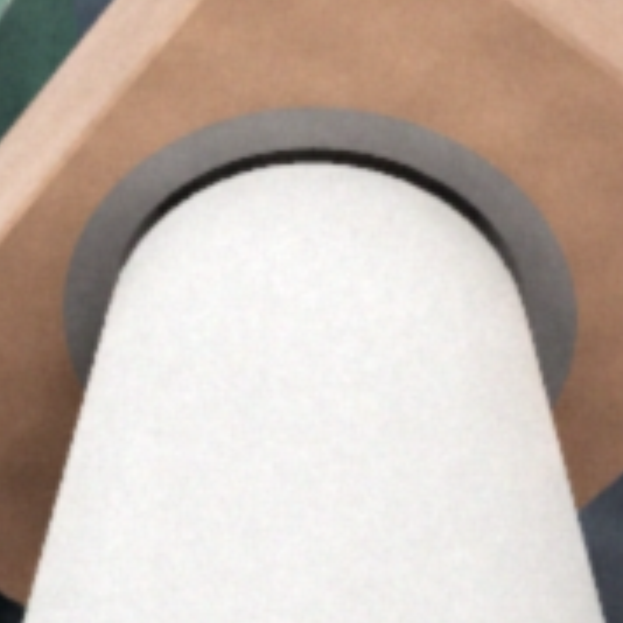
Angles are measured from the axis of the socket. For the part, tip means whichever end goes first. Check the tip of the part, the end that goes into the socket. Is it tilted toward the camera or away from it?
Away from it
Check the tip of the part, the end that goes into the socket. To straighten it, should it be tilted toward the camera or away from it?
Toward the camera
